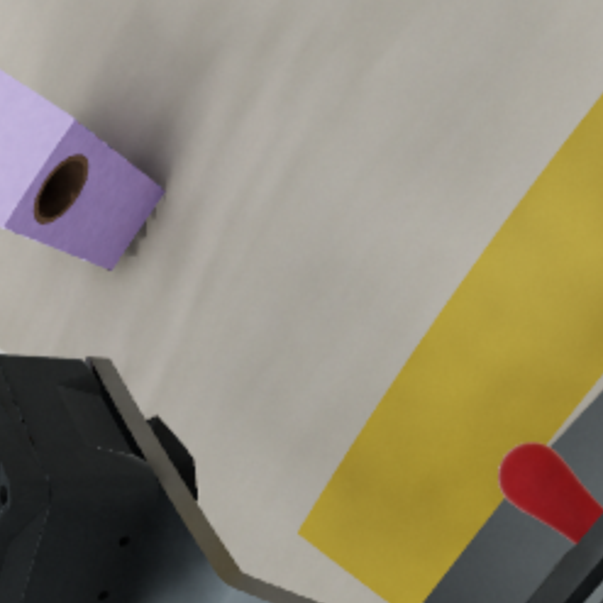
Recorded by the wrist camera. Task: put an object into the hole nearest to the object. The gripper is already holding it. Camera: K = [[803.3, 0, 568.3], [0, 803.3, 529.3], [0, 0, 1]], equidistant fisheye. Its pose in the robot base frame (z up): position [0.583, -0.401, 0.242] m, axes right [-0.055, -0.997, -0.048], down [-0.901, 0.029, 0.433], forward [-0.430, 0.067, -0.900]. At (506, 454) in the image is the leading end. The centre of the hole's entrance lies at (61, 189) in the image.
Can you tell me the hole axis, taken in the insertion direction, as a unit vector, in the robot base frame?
[0.64, 0.77, 0.00]
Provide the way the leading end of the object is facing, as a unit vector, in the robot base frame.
[0.60, 0.74, -0.32]
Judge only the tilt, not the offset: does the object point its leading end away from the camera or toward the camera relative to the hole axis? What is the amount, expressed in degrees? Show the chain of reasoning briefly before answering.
If it were straight, the object would be seen about 96° from end-on
It's seen about 78° from end-on
Its rear end leans 96 - 78 = 18° toward the camera, so its leading end points away from the camera
Answer: away, 18 degrees
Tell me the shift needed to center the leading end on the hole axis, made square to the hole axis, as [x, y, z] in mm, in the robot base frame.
[-6.4, 5.4, 2.7]
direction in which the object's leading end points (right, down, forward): [-0.75, -0.65, 0.08]
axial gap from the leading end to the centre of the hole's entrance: 128.0 mm
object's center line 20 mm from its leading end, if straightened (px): (576, 503)
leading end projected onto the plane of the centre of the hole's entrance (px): (81, 158)
